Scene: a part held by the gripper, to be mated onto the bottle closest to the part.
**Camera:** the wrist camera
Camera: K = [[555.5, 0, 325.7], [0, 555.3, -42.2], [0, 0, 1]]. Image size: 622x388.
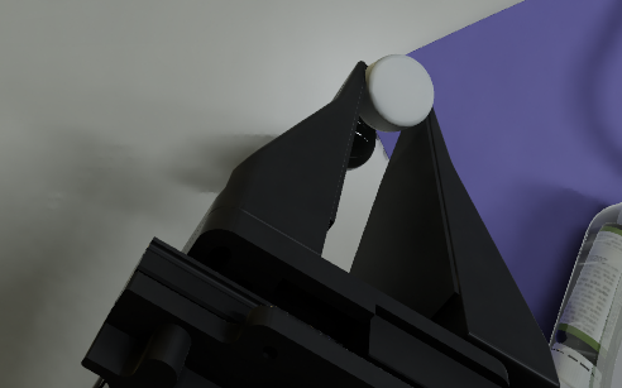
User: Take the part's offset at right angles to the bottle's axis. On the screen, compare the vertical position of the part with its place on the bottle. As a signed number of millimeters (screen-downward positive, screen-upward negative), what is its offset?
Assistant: -7 mm
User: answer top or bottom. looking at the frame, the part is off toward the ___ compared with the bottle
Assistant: top
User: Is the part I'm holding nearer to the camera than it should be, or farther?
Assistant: It's nearer than it should be.
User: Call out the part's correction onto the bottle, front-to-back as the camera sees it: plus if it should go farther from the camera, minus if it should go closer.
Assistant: +3 mm
